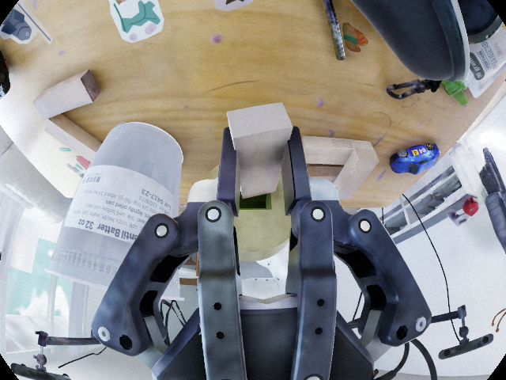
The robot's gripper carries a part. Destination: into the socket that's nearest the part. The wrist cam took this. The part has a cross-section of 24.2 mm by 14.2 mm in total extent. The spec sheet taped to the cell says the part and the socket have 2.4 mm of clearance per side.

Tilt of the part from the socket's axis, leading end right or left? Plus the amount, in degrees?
Right, 1°
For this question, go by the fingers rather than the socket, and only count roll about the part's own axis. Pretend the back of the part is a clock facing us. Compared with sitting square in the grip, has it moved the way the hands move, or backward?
It has moved backward, 13°.
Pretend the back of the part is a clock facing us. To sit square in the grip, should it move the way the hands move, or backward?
It should move the way the hands move, 13°.
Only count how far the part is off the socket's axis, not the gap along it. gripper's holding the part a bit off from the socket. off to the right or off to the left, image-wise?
to the right
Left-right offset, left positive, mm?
-4 mm
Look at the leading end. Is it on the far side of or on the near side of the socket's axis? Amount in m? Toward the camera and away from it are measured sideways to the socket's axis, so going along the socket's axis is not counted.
0.000 m
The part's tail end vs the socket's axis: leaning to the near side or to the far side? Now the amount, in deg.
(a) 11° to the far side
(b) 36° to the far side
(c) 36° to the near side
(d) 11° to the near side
d
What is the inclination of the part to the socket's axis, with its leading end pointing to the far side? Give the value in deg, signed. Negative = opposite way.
11
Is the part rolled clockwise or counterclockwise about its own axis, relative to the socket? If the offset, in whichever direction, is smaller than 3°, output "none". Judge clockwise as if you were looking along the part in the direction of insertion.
Counterclockwise
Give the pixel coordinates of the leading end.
(256, 186)
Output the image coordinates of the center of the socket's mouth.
(250, 197)
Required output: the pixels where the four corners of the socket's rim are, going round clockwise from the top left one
(233, 187), (268, 187), (269, 208), (232, 208)
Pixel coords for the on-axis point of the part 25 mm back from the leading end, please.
(257, 171)
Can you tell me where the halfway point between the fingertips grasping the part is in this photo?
(260, 139)
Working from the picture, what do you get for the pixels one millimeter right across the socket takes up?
1.2
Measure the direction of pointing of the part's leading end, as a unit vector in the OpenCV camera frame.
[0.00, 0.34, 0.94]
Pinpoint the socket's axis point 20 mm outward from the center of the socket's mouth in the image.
(251, 184)
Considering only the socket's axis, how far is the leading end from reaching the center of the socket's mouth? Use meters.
0.018 m
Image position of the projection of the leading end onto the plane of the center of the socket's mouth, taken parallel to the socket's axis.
(256, 198)
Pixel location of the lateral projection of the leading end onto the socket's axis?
(251, 185)
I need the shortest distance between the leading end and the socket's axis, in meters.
0.004 m
